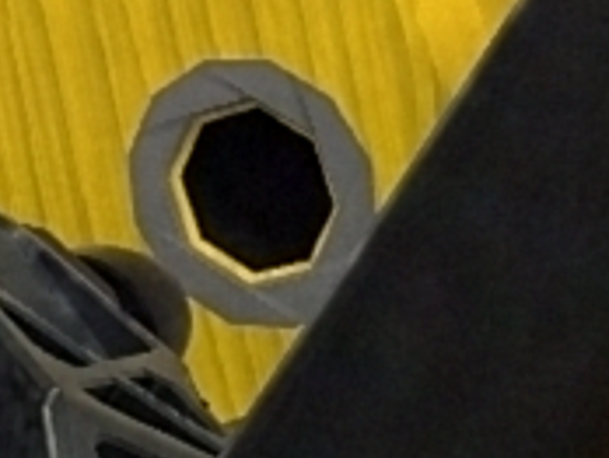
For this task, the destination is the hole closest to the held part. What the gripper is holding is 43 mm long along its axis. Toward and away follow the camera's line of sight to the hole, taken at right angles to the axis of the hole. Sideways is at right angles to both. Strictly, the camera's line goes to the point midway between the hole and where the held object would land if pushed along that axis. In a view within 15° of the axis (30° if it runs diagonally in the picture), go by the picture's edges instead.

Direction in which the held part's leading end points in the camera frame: [0.60, -0.15, 0.78]
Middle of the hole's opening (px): (249,193)
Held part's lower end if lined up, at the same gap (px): (46,286)

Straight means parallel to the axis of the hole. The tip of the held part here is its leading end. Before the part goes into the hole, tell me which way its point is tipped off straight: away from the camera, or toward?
Away

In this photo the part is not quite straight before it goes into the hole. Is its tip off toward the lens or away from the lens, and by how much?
Away from the lens, 4°
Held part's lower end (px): (133,314)
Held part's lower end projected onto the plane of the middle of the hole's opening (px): (331,217)

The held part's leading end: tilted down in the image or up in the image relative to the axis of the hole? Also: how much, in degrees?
0 deg
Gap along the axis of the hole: 29.8 mm

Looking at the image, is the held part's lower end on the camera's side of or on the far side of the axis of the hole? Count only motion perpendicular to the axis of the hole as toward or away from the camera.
Camera's side

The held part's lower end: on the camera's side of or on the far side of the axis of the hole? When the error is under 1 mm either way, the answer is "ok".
Camera's side
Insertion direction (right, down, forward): [0.65, -0.18, 0.74]
